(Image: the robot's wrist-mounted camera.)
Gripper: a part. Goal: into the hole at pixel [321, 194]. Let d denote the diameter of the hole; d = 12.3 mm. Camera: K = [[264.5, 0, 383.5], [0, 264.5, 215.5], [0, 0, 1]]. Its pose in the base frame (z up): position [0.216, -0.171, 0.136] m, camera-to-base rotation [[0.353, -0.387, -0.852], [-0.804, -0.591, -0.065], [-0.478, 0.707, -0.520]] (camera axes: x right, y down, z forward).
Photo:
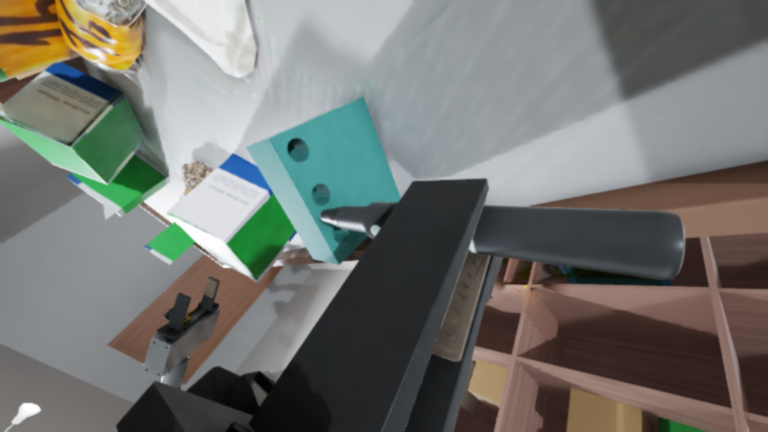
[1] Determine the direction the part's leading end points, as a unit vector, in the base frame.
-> [-0.78, 0.63, 0.02]

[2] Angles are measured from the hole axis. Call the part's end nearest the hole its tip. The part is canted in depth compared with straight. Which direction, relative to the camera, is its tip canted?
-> Toward the camera

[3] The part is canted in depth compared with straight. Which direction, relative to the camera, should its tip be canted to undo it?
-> Away from the camera

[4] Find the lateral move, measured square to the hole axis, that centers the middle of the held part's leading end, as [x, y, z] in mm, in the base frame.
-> [1.5, 2.1, -13.2]

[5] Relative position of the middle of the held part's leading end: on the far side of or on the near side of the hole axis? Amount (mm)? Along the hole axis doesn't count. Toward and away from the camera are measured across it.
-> Near side, 8.0 mm

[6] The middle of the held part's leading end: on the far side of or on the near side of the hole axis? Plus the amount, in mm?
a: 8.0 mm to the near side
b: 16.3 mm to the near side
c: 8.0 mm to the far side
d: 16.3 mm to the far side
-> a

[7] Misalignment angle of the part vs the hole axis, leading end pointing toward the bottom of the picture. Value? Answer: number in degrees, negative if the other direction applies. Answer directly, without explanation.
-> -2.1

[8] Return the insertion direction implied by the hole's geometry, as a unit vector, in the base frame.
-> [-0.82, 0.58, 0.00]

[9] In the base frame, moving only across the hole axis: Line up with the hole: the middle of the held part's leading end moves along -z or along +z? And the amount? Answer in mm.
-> -z, 13.2 mm
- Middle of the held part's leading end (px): (320, 215)
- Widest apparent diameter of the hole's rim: 22 px
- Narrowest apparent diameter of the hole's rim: 18 px
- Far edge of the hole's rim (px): (330, 194)
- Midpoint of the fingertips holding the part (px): (456, 213)
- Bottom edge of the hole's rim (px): (321, 205)
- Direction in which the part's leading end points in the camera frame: [-0.79, -0.06, 0.61]
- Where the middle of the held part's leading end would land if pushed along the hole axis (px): (309, 214)
